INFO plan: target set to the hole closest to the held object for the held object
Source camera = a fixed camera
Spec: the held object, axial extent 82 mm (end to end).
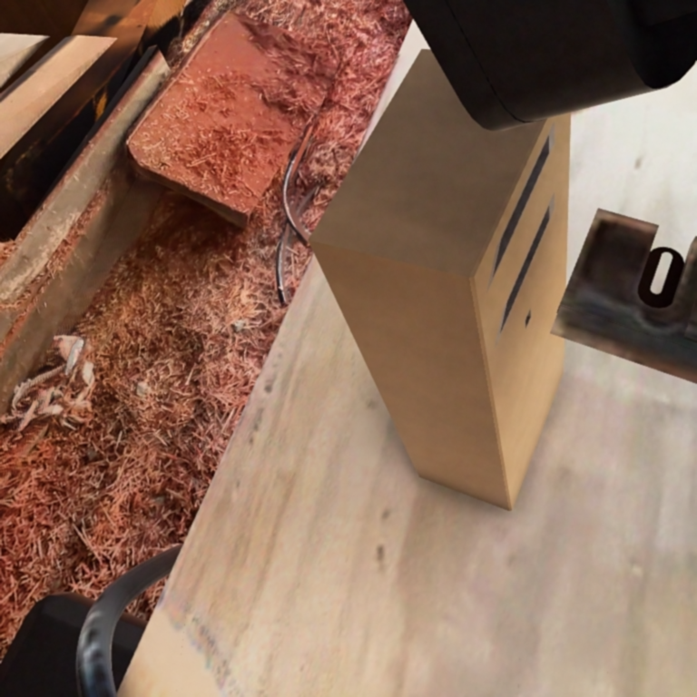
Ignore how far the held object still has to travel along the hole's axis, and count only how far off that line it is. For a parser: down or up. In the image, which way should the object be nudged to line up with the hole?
down

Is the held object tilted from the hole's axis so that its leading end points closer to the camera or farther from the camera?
Closer

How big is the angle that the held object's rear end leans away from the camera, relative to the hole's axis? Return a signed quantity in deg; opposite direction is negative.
8.1

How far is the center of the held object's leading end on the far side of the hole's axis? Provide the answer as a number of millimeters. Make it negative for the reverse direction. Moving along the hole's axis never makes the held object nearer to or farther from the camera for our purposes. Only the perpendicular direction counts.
-2.3

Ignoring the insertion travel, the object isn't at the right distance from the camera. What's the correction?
Move it farther from the camera.

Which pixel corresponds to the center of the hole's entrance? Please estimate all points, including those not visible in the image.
(525, 267)

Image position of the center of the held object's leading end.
(574, 268)

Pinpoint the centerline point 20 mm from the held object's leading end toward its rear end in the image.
(691, 305)

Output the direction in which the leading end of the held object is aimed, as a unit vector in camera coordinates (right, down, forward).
[-0.90, -0.35, 0.27]

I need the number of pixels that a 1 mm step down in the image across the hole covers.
5.5

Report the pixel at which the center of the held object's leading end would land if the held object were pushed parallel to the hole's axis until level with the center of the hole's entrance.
(524, 257)
